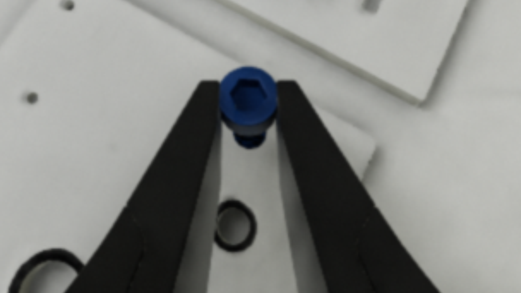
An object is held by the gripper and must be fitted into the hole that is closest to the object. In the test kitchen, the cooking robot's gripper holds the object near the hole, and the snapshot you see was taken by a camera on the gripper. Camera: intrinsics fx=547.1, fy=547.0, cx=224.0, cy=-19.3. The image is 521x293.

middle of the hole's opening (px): [233, 225]
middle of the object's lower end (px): [249, 133]
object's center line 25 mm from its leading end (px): [248, 99]
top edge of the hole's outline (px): [233, 207]
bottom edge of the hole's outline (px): [233, 244]
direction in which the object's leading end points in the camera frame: [0.05, 0.52, 0.85]
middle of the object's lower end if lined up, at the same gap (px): [230, 227]
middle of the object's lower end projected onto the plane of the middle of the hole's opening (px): [249, 143]
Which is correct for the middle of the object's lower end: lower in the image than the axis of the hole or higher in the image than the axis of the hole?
higher
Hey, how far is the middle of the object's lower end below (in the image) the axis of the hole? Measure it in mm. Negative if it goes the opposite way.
-21.0
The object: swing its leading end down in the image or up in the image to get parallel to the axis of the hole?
up
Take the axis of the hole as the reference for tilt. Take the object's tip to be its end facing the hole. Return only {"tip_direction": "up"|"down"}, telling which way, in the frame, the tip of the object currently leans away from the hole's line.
{"tip_direction": "down"}
